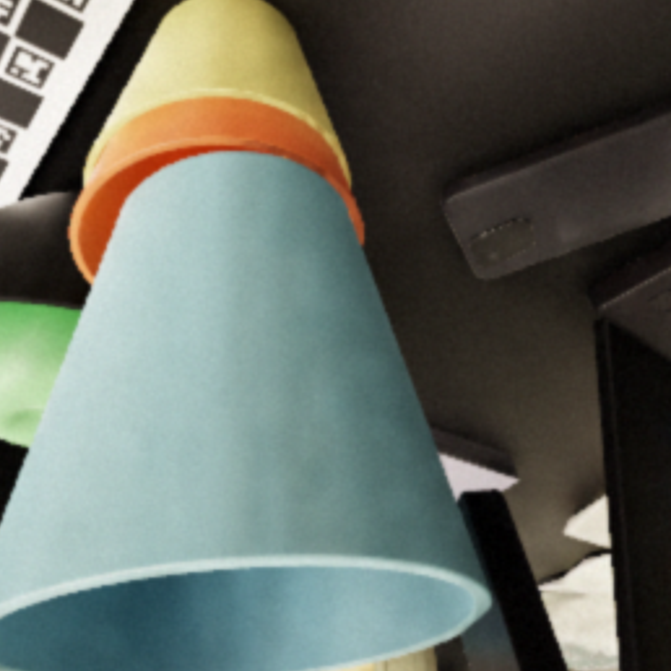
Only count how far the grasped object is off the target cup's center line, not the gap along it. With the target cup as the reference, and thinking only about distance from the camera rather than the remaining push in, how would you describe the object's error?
Closer to the camera than the target

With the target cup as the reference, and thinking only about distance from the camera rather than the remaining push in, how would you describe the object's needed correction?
Further from the camera

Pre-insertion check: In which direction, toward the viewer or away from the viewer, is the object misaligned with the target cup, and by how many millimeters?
Toward the viewer, 11 mm

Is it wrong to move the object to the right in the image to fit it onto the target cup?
Yes

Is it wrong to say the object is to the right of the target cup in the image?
No

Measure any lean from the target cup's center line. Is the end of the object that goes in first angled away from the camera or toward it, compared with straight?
toward

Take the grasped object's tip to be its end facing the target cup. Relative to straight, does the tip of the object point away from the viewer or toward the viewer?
toward
